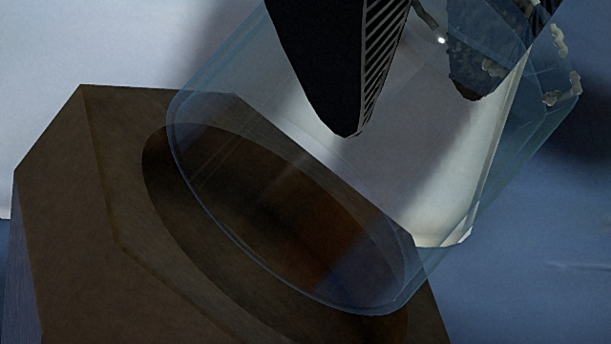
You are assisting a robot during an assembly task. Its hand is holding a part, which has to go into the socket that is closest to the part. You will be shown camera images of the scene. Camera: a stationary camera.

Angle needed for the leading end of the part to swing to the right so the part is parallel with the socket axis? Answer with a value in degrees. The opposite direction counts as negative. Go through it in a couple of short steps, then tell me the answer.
Leading end at (291, 198)
50 mm back along its center line: (422, 52)
If it were straight, that would be at (417, 47)
The difference has a component of 6.6 px to the right
At about 4.35 px/mm, that's 6.6 / 4.35 = 1.5 mm
Its rear end leans asin(1.5 / 50) = 2° that way, so its leading end points to the left
So: 2

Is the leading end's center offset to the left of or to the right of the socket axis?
Left

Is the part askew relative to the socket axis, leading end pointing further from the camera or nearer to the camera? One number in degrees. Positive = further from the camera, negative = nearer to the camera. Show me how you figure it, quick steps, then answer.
Leading end at (291, 198)
50 mm back along its center line: (422, 52)
If it were straight, that would be at (417, 47)
The difference has a component of 1.0 px nearer to the camera
At about 1.52 px/mm, that's 1.0 / 1.52 = 0.7 mm
Its rear end leans asin(0.7 / 50) = 1° that way, so its leading end points further from the camera
So: 1

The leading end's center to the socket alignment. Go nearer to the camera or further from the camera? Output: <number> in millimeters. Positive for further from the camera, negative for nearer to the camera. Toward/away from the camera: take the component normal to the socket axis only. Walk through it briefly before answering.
Leading end at (291, 198), socket at (277, 238)
Gap along the axis ≈ 8.6 mm
Pushed straight in, it lands at (270, 223)
Its miss has a component of 7.0 px further from the camera
Scale that way ≈ 1.83 px/mm
Offset = 7.0 / 1.83 = 3.8 mm
So: -3.8
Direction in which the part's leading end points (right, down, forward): [-0.60, 0.67, 0.43]
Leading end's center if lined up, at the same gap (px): (298, 213)
